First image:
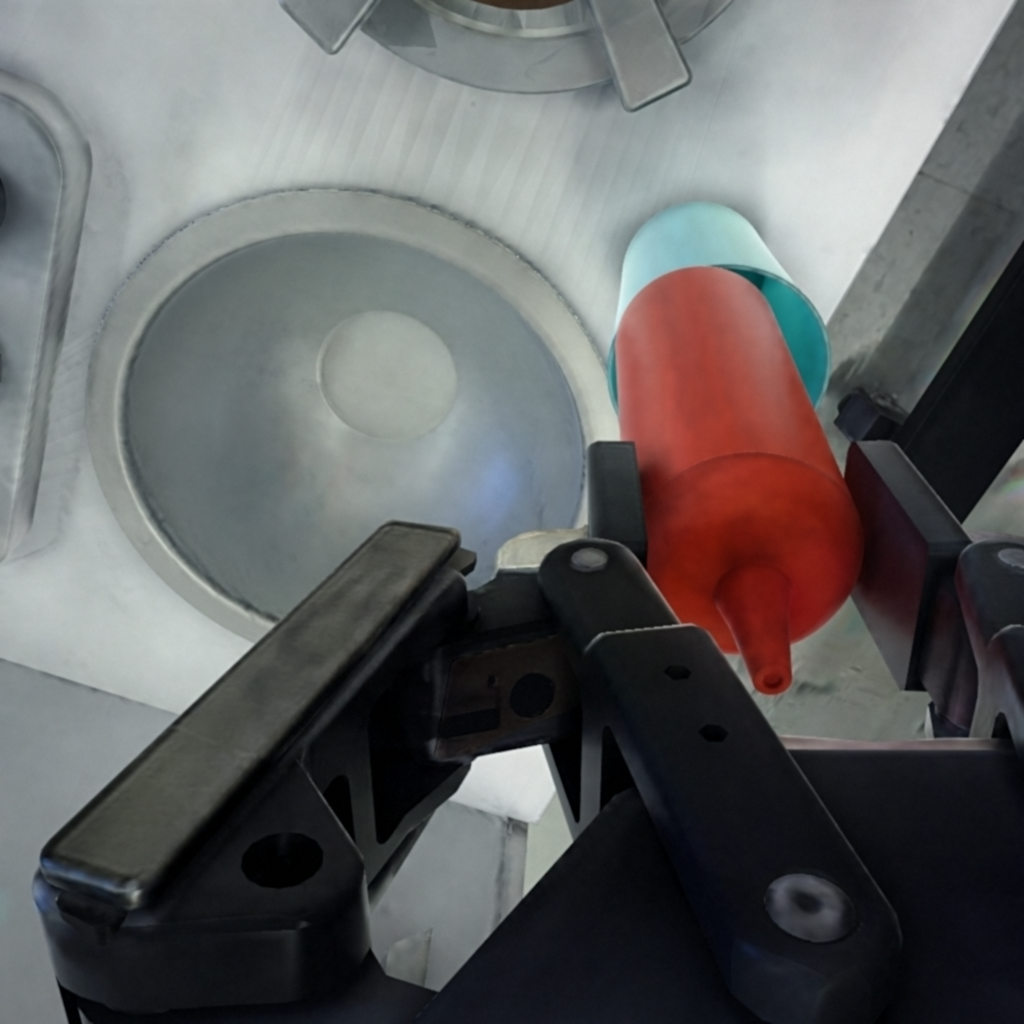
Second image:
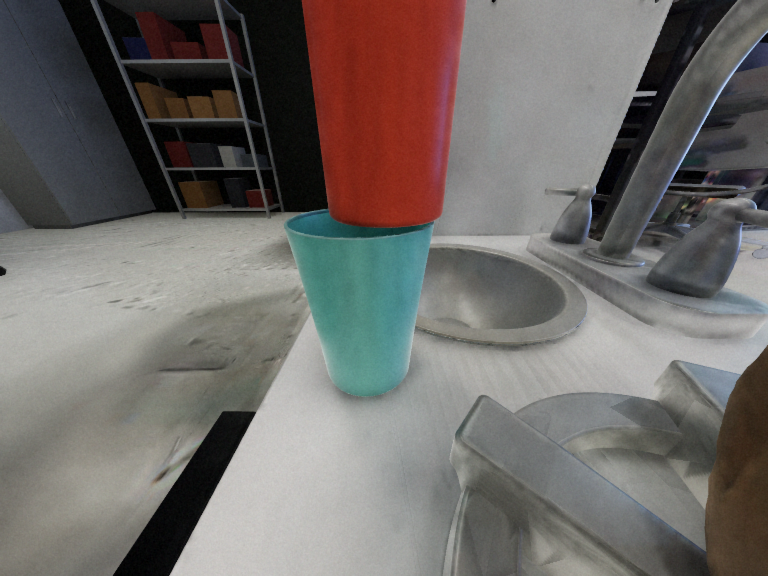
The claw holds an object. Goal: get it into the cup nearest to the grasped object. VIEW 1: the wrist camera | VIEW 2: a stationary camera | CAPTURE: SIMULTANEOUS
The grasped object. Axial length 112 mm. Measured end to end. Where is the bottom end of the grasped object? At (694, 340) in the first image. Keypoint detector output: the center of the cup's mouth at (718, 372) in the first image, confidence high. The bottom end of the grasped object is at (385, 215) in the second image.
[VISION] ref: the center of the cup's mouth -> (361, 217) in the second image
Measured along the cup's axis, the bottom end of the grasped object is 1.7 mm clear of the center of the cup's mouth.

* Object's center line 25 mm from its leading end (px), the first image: (706, 389)
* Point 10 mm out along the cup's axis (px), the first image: (722, 391)
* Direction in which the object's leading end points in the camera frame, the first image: [0.06, -0.52, 0.85]
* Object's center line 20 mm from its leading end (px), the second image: (385, 139)
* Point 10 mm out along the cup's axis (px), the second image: (359, 185)
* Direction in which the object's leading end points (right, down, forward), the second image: [0.01, 0.88, 0.48]
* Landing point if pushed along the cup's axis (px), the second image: (385, 221)
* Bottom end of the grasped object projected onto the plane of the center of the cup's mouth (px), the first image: (694, 337)
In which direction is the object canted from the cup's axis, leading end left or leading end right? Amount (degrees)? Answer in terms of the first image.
0°
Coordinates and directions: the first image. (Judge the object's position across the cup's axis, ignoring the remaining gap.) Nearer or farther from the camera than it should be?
nearer
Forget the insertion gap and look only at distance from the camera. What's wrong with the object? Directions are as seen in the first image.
Too close to the camera.
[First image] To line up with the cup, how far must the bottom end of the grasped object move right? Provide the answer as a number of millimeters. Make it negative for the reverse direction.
+3.3
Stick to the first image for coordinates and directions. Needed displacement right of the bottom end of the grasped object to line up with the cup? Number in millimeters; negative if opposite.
+3.3
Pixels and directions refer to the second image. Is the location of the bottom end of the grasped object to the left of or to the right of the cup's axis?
Right
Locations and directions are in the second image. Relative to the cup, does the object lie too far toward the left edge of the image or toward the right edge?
It lies too far toward the right edge.
